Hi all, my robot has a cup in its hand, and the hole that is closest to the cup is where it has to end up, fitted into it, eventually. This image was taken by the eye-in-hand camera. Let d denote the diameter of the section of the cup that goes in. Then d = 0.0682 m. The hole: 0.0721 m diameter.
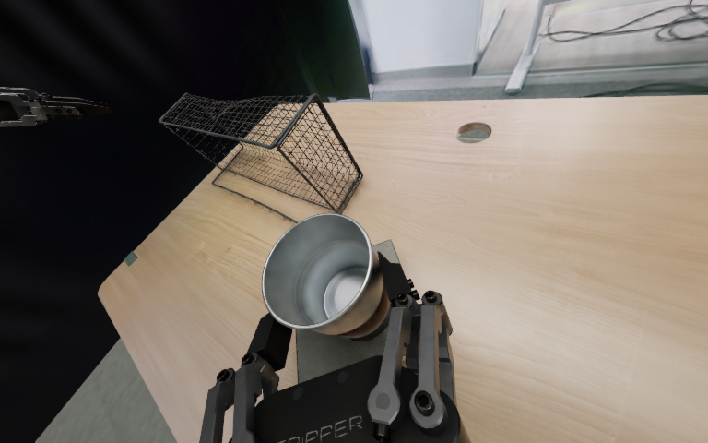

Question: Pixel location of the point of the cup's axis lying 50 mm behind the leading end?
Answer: (334, 279)

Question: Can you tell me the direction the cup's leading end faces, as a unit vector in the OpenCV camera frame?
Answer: [0.32, 0.53, 0.79]

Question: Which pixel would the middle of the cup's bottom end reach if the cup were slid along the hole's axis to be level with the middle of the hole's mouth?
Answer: (358, 300)

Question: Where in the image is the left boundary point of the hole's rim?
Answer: (325, 303)

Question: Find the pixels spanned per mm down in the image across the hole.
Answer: 1.0

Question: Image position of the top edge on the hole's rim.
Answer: (358, 265)

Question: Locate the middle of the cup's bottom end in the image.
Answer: (354, 297)

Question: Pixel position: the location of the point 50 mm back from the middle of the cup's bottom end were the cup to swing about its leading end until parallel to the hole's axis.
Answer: (333, 279)

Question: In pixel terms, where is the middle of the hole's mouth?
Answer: (359, 300)

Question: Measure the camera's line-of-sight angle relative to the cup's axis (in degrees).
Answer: 24°
